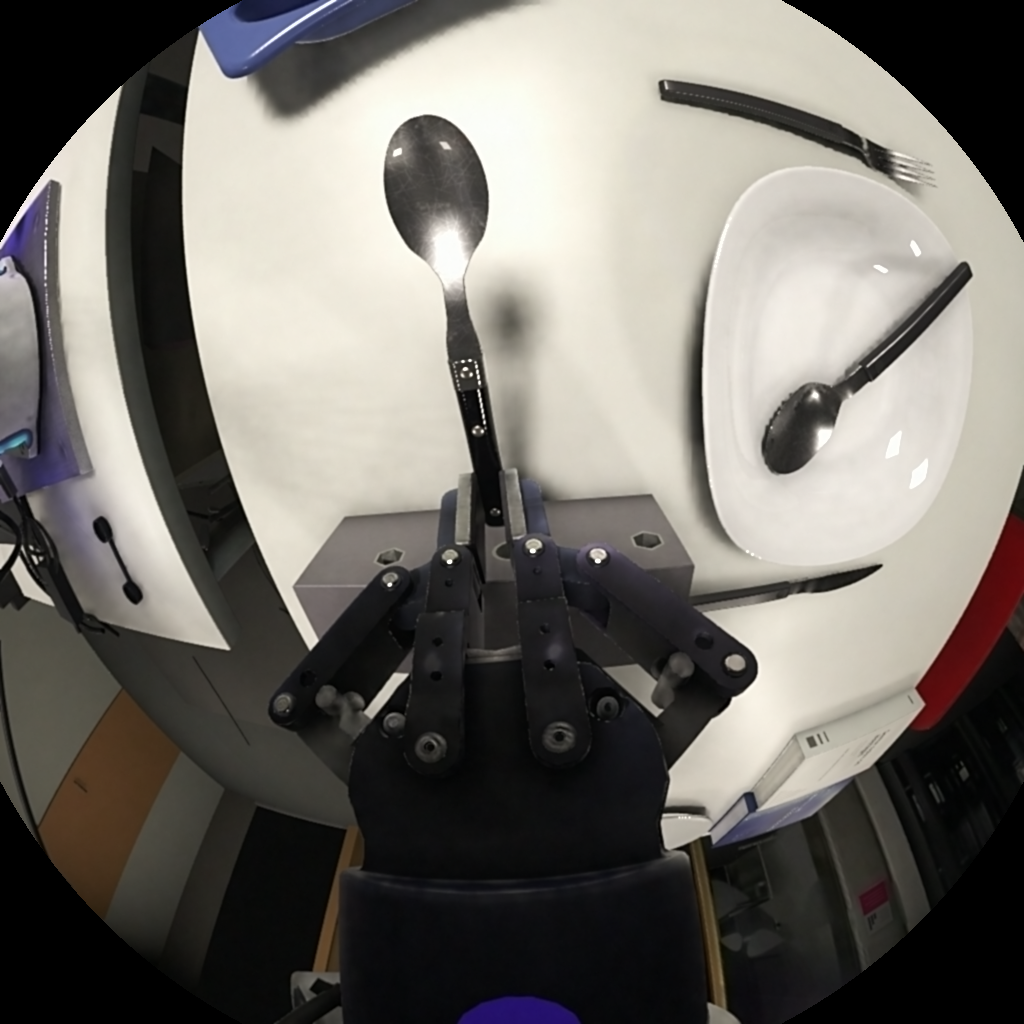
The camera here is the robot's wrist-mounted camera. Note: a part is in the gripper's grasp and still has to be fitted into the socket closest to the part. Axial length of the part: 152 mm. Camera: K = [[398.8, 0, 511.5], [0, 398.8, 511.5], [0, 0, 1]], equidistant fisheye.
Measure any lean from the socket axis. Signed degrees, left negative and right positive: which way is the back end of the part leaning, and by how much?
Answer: -2°
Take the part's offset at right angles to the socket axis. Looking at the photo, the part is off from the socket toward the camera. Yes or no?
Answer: No
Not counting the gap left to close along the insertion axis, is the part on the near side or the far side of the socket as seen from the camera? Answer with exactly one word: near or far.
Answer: far
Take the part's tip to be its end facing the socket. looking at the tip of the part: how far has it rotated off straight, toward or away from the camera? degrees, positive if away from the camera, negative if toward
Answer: +19°
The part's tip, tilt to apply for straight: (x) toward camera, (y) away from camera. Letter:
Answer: x
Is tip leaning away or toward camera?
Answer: away
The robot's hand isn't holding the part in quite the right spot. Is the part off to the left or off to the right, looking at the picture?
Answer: It's off to the left.
